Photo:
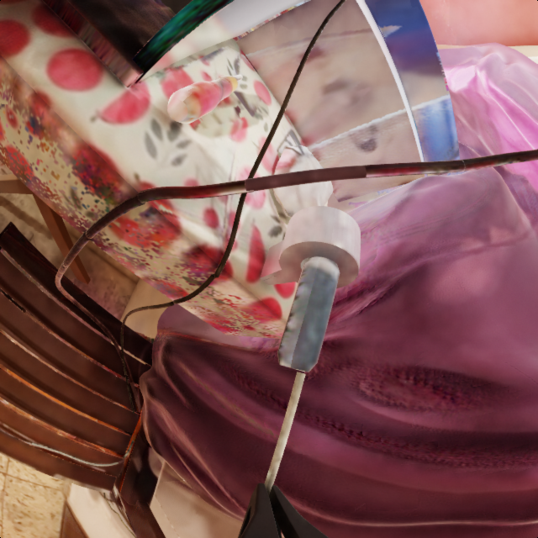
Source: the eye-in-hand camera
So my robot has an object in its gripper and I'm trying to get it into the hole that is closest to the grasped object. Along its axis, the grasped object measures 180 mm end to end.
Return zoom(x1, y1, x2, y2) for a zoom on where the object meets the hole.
zoom(230, 180, 420, 370)
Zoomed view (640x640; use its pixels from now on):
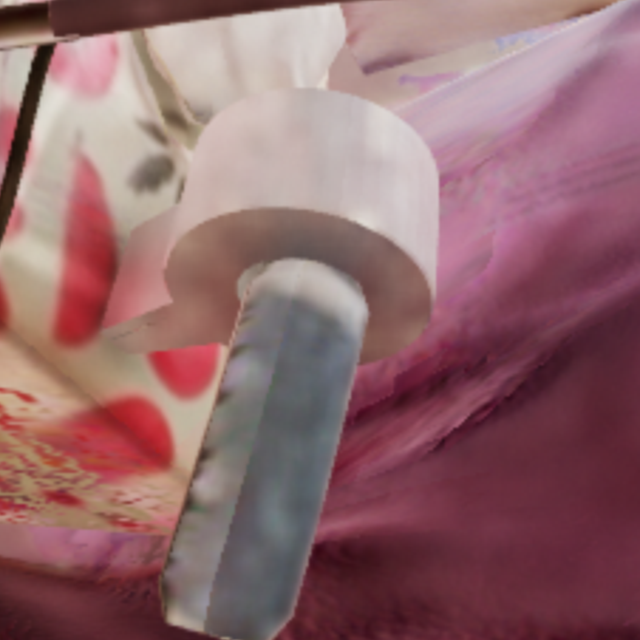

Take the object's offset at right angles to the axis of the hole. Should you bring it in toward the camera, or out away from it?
Out away from it

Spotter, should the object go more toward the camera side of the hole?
No
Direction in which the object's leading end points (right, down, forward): [0.28, -0.89, 0.36]
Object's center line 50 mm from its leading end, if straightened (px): x=267, y=548
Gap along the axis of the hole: 2.9 mm
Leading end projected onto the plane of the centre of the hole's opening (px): x=315, y=266
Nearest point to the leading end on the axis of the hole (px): x=294, y=310
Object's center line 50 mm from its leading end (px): x=244, y=557
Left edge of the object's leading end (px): x=261, y=267

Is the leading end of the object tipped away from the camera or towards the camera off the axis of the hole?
Towards

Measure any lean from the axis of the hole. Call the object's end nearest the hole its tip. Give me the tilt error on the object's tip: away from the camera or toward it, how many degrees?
Toward the camera, 11.1°
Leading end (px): x=313, y=279

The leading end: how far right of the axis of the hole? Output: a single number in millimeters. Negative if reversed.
2.5

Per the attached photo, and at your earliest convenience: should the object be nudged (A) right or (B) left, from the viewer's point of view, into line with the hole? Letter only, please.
B

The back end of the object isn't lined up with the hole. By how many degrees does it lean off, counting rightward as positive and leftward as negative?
-3.7°

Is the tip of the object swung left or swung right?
It's swung right.
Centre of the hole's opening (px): x=296, y=297
